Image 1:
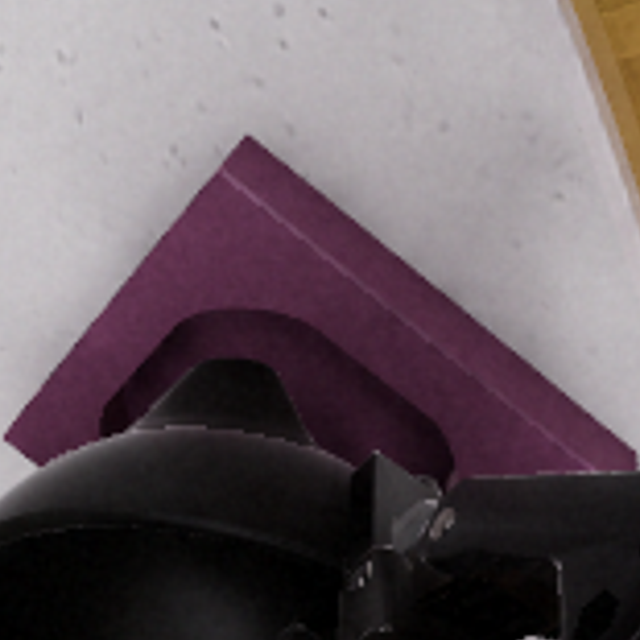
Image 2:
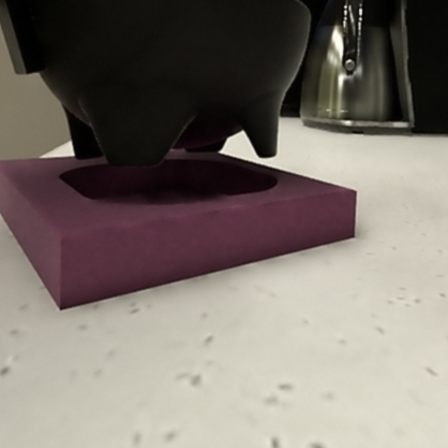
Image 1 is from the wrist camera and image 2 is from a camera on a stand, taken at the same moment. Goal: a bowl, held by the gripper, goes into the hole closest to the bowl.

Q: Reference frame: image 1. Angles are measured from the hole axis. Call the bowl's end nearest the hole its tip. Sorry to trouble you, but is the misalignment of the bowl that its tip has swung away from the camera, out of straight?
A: No
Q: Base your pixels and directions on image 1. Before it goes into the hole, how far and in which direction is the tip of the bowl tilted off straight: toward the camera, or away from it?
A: 3° toward the camera
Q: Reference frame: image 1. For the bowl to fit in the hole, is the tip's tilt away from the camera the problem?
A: No
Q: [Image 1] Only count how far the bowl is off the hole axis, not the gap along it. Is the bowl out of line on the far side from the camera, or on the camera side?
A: On the far side from the camera, 3.3 mm.
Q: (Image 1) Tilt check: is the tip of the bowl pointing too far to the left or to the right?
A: left
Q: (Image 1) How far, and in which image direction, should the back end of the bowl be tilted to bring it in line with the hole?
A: 6° to the left
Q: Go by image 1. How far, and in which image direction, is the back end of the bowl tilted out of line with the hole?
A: 6° to the right
